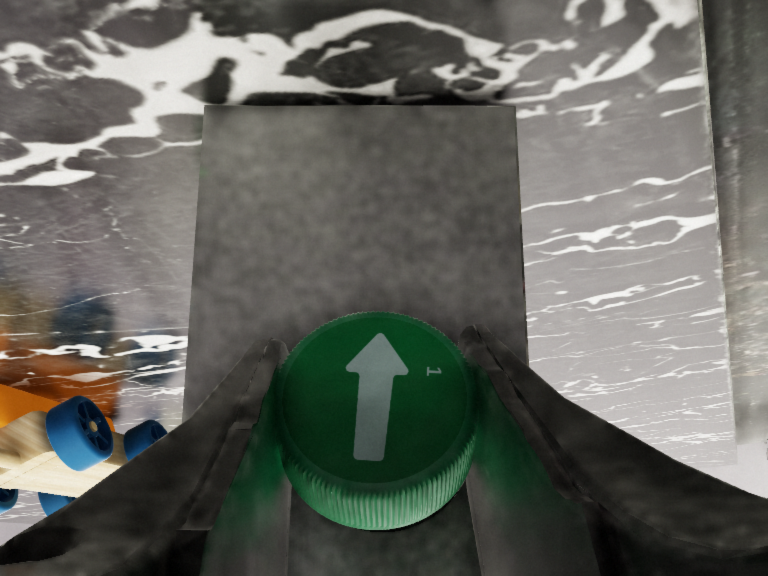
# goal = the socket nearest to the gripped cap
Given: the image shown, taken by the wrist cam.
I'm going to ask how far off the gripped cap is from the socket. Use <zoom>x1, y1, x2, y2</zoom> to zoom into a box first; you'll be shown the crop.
<zoom>240, 206, 610, 576</zoom>
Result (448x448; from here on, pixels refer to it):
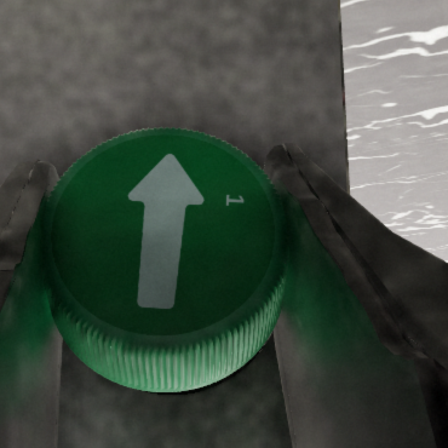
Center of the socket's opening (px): [172, 280]
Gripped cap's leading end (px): [166, 276]
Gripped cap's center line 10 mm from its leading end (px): [163, 240]
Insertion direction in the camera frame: [0.00, 0.32, 0.95]
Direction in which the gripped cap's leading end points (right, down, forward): [0.02, 0.56, 0.83]
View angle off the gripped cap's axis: 25 deg
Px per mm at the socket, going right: 6.9

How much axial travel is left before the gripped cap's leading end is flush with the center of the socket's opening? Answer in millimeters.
Can't tell exactly when looking along the axis: probably 14 to 31 mm. A side view would settle it.
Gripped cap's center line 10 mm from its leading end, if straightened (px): [166, 262]
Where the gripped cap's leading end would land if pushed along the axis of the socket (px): [166, 302]

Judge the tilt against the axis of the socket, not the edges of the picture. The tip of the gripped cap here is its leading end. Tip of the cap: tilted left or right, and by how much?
Right by 2°

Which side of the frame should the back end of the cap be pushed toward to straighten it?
Right

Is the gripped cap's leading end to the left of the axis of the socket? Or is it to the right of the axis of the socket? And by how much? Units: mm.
Left, 0.8 mm

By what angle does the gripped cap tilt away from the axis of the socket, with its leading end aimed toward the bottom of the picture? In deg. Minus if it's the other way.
+15

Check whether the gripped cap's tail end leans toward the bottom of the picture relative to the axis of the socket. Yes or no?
No

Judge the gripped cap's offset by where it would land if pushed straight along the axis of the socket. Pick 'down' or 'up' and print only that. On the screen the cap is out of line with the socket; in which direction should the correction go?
up
